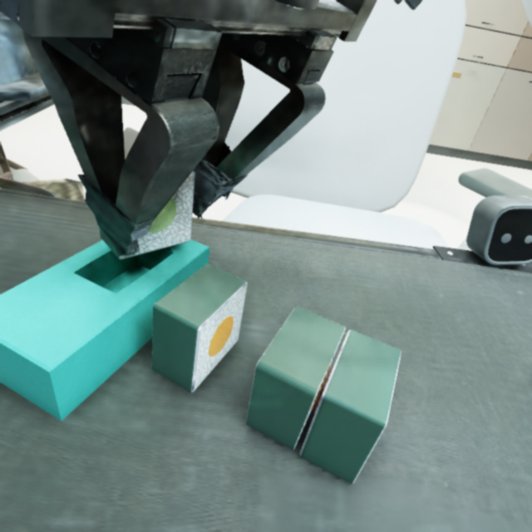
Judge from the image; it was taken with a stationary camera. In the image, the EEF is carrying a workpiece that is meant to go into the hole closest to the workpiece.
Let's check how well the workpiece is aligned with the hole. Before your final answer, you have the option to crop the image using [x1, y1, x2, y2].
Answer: [10, 170, 220, 380]
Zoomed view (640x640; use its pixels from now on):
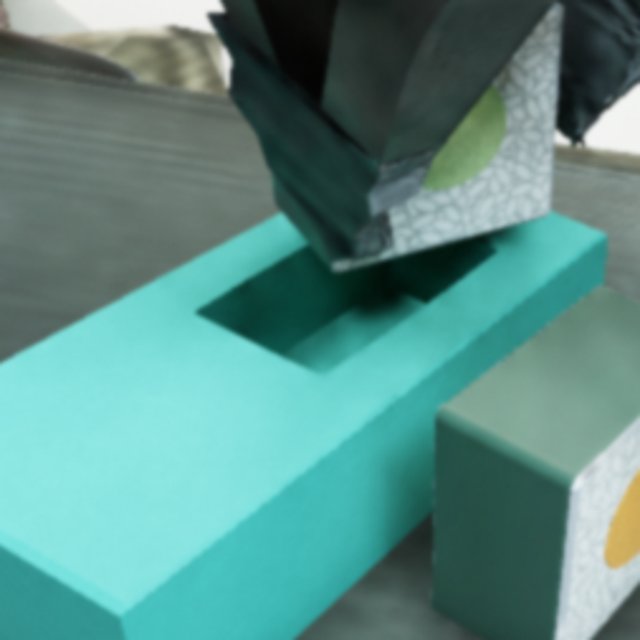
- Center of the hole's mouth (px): [356, 279]
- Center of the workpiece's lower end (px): [417, 212]
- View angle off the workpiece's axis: 58 deg
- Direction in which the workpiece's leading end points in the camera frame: [-0.17, 0.81, 0.56]
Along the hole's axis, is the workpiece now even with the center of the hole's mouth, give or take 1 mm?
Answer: No
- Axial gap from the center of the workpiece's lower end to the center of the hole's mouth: 5.0 mm
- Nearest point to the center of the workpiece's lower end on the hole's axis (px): [354, 252]
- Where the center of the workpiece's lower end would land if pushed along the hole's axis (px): [417, 239]
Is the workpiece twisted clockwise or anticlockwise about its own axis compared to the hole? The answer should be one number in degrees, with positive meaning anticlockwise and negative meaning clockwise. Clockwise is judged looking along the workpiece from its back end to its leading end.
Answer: -23
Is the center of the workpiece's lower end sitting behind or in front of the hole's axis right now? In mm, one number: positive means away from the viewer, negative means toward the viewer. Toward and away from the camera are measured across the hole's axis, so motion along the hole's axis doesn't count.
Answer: 10.8
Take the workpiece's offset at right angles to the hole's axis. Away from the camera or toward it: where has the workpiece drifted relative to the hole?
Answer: Away from it
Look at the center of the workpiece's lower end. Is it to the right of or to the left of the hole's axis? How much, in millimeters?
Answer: 9.3 mm right
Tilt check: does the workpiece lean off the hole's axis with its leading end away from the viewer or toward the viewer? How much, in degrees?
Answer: 0 deg
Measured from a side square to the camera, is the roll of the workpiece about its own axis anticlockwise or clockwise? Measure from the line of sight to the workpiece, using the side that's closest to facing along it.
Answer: Anticlockwise
